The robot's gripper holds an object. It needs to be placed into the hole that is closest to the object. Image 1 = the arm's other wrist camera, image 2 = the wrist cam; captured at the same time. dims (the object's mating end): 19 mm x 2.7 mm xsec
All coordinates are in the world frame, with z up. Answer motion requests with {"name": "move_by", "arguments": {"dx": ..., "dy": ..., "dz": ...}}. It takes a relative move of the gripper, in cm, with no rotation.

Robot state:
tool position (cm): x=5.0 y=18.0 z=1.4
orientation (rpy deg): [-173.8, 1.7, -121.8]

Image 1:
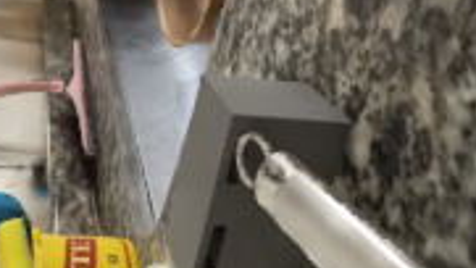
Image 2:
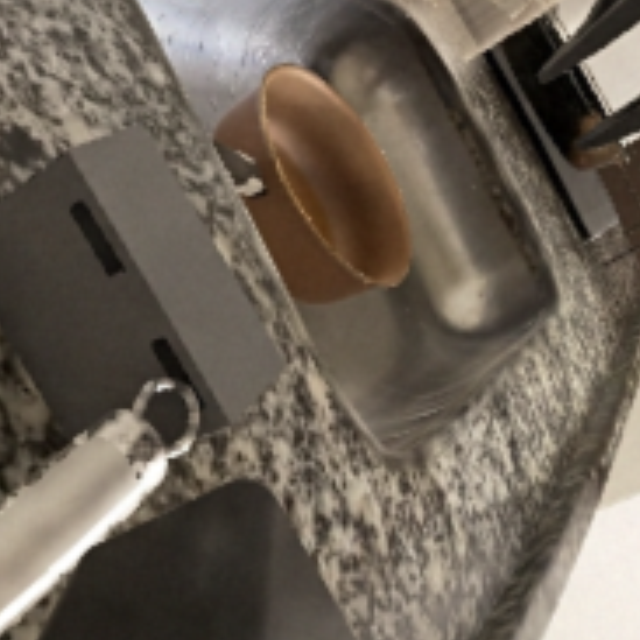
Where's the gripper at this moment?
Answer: x=5.0 y=18.0 z=1.4
